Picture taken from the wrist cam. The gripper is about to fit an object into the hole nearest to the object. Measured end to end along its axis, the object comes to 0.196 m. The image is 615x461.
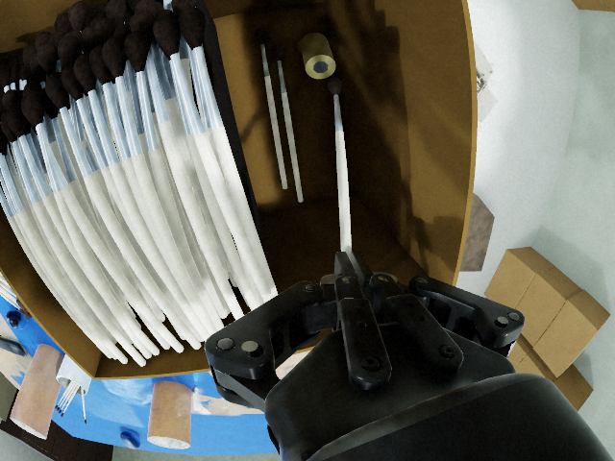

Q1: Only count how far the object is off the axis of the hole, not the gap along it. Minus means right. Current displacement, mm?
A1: -9 mm
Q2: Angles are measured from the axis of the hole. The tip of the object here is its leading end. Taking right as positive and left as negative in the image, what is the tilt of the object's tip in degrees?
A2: 7.4°
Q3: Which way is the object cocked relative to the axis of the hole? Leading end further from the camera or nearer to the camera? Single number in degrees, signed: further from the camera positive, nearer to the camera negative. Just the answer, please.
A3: -7.6
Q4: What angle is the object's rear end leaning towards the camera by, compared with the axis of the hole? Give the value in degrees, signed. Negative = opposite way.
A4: -7.6
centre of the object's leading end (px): [334, 79]
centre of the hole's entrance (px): [320, 67]
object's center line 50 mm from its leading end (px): [338, 124]
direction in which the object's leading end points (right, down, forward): [-0.01, -0.97, 0.22]
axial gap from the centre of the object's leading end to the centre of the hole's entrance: 24 mm
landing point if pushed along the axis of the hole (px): [330, 65]
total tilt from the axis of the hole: 10.6°
